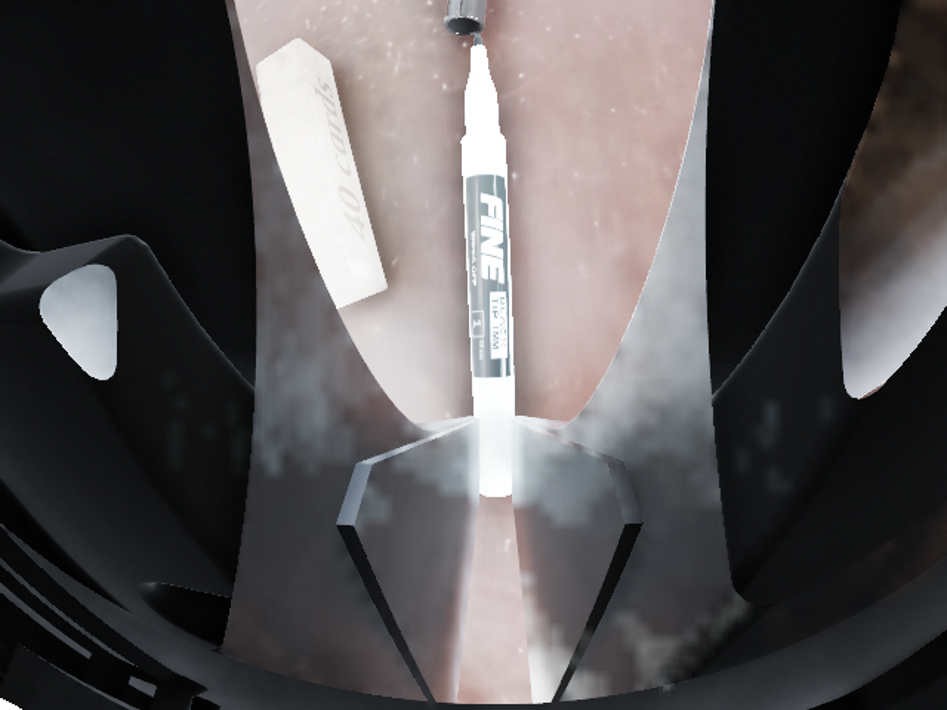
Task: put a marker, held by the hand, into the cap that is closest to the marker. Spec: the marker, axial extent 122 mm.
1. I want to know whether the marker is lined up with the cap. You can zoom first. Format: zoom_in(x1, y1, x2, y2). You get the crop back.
zoom_in(430, 0, 580, 150)
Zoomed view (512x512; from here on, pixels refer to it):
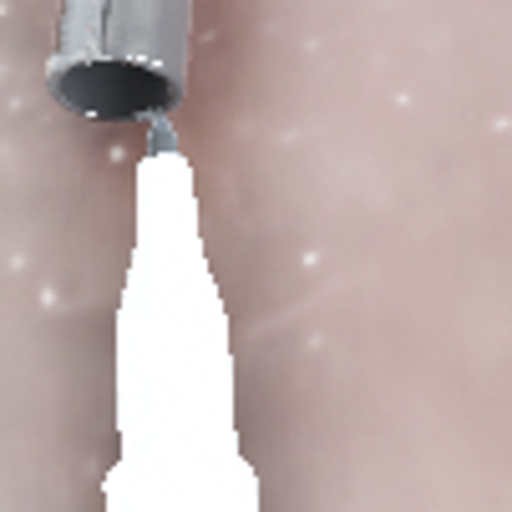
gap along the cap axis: 2.3 mm
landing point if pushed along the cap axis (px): (163, 93)
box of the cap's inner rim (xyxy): [58, 62, 170, 118]
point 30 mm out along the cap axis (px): (77, 415)
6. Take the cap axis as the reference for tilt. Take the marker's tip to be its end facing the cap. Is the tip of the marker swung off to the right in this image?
No.
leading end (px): (160, 116)
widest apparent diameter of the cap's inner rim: 112 px
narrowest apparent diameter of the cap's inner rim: 55 px
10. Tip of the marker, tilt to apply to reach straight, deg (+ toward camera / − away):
5°
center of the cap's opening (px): (114, 91)
